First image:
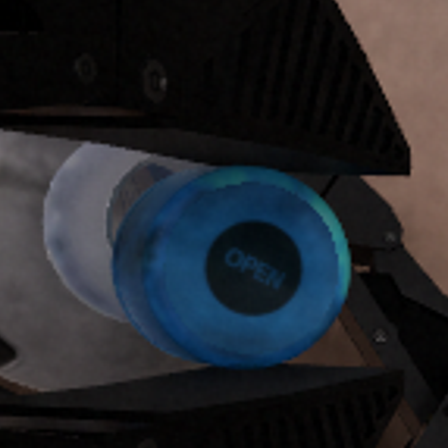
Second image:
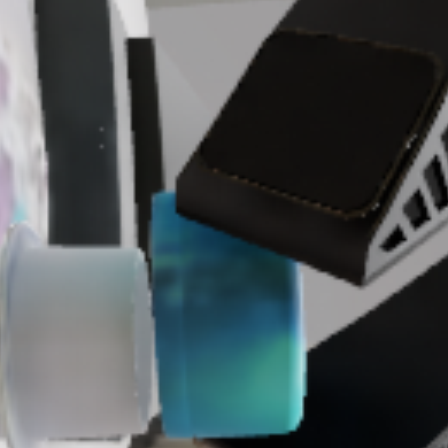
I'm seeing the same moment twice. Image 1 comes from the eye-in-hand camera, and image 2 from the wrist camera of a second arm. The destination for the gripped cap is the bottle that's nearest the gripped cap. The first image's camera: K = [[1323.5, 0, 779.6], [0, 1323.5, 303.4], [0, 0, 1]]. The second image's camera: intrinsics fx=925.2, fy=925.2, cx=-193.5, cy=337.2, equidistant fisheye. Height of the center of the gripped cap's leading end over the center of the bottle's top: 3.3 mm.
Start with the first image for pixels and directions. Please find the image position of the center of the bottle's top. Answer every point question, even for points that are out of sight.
(186, 225)
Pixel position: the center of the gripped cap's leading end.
(217, 265)
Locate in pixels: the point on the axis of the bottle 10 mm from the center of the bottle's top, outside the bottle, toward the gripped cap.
(207, 224)
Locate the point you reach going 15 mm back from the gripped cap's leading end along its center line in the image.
(250, 267)
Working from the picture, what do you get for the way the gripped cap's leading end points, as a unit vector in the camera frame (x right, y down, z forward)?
[-0.65, -0.05, 0.76]
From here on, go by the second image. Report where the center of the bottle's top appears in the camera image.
(144, 340)
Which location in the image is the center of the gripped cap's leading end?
(163, 315)
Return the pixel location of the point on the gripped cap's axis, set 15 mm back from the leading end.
(280, 310)
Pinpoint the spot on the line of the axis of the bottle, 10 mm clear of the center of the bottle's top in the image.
(217, 339)
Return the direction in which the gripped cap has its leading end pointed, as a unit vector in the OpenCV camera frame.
[-0.89, 0.04, 0.45]
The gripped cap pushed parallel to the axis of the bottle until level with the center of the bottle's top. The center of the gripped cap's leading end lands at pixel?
(138, 316)
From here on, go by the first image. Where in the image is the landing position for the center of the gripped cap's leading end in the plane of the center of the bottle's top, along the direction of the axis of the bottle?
(210, 264)
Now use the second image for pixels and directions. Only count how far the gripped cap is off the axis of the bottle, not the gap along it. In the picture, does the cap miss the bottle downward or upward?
It misses upward in the picture.
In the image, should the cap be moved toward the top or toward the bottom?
Bottom
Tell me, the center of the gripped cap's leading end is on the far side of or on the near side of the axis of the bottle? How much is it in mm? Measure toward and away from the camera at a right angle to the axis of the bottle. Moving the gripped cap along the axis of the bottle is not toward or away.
Near side, 6.4 mm
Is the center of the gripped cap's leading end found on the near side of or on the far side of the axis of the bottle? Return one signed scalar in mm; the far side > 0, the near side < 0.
-6.4
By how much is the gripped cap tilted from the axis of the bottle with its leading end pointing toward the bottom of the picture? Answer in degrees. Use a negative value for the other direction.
1
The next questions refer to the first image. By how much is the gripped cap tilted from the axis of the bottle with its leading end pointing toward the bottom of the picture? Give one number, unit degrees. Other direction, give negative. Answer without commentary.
-1
